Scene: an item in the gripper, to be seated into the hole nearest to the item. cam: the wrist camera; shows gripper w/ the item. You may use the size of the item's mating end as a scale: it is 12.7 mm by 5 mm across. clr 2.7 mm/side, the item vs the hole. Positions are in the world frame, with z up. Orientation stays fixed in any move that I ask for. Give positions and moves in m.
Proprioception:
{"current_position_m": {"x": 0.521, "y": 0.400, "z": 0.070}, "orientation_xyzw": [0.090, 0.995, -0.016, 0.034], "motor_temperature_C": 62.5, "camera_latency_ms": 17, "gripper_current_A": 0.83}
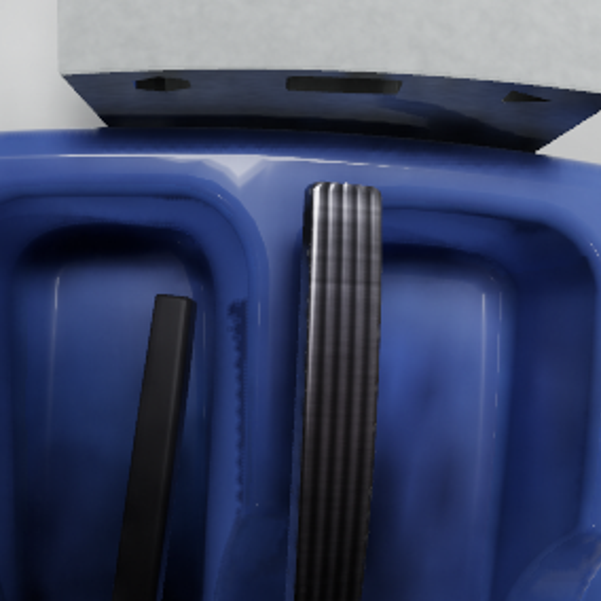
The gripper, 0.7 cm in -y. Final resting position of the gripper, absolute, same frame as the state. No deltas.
{"x": 0.521, "y": 0.393, "z": 0.070}
